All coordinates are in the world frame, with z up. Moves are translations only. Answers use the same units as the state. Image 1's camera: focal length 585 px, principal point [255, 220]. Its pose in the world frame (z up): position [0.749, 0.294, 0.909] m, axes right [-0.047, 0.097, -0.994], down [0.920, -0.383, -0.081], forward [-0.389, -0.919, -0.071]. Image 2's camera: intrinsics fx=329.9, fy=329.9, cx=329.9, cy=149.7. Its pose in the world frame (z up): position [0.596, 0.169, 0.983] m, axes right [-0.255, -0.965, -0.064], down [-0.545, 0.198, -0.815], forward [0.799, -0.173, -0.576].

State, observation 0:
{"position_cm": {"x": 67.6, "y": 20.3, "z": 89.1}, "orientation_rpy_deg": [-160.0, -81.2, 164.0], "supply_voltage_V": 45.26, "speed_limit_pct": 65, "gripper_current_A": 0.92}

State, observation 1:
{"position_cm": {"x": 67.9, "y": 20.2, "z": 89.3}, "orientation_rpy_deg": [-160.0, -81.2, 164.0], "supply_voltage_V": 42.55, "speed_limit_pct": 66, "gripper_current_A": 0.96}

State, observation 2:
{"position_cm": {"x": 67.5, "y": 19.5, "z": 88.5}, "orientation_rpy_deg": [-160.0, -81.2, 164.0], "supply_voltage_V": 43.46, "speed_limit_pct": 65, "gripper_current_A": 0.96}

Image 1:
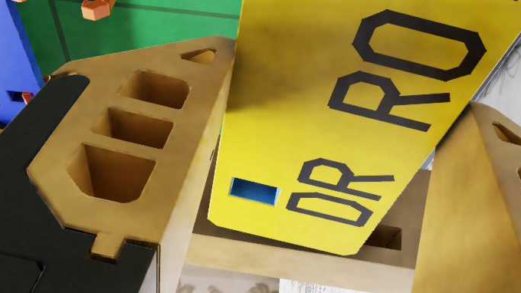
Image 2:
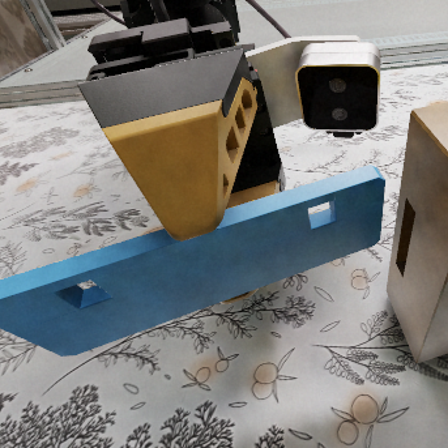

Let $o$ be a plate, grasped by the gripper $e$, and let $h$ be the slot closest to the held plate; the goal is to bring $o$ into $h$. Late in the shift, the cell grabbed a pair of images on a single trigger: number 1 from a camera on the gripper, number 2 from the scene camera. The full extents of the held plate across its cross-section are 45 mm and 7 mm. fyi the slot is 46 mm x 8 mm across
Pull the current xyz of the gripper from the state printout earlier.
{"x": 67.5, "y": 19.5, "z": 88.5}

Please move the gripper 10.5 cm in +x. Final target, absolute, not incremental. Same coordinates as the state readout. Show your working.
Now at {"x": 67.5, "y": 19.5, "z": 88.5}
Move by {"x": 10.5, "y": 0.0, "z": 0.0}
x: 67.5 + 10.5 = 78.0
y: 19.5 + 0.0 = 19.5
z: 88.5 + 0.0 = 88.5
So: {"x": 78.0, "y": 19.5, "z": 88.5}

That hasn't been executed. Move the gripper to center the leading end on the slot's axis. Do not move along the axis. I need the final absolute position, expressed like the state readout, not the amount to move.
{"x": 66.9, "y": 19.5, "z": 86.8}

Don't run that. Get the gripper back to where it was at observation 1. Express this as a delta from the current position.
{"x": 0.4, "y": 0.7, "z": 0.8}
